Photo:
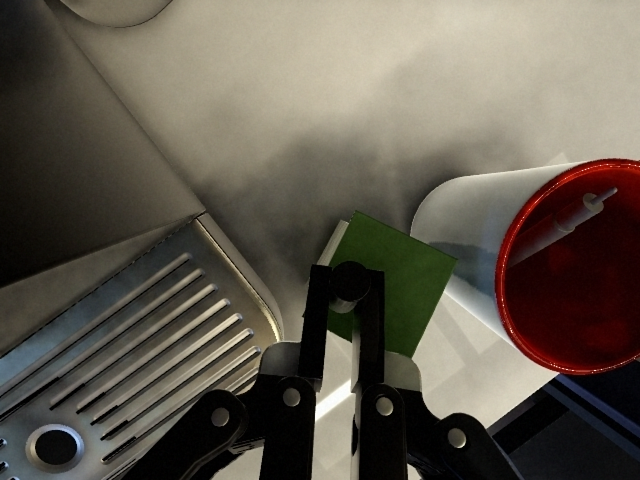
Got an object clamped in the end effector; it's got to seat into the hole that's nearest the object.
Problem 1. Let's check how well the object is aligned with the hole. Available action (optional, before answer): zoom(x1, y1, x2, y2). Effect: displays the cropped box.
zoom(270, 250, 370, 350)
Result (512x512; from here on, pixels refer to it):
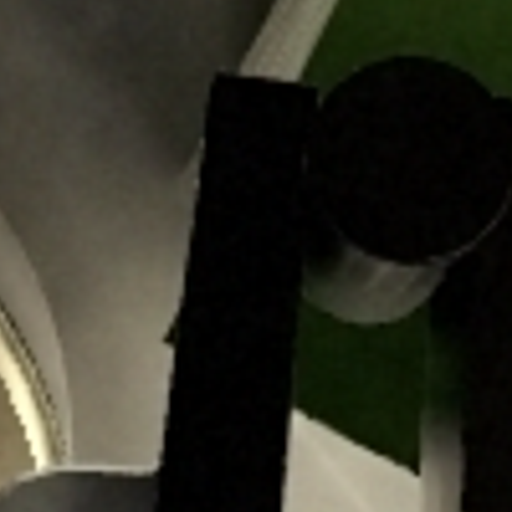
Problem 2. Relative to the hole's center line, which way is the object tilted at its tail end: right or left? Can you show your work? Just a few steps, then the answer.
Leading end at [367, 244]
30 mm back along its center line: [396, 188]
If it were straight, that would be at [366, 263]
The difference has a component of 30.1 px right
At about 15.39 px/mm, that's 30.1 / 15.39 = 2.0 mm
Its tail end leans asin(2.0 / 30) = 4° that way, so its leading end points left
Answer: Right
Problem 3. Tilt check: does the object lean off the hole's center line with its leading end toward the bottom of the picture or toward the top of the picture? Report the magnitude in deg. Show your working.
Leading end at [367, 244]
30 mm back along its center line: [396, 188]
If it were straight, that would be at [366, 263]
The difference has a component of 74.8 px toward the top of the picture
At about 15.51 px/mm, that's 74.8 / 15.51 = 4.8 mm
Its tail end leans asin(4.8 / 30) = 9° that way, so its leading end points toward the bottom of the picture
Answer: Down, 9 degrees
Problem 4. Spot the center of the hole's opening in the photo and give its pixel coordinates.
[366, 239]
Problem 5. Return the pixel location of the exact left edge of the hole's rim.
[281, 239]
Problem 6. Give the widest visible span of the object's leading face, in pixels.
158 px
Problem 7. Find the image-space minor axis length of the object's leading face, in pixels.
155 px
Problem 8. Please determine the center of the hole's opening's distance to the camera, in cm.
15.8 cm
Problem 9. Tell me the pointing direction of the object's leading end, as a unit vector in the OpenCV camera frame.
[-0.01, 0.27, 0.96]
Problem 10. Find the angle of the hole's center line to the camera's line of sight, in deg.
2 degrees
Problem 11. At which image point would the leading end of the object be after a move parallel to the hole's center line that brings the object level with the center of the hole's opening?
[367, 243]
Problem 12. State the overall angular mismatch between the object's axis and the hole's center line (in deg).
10 degrees
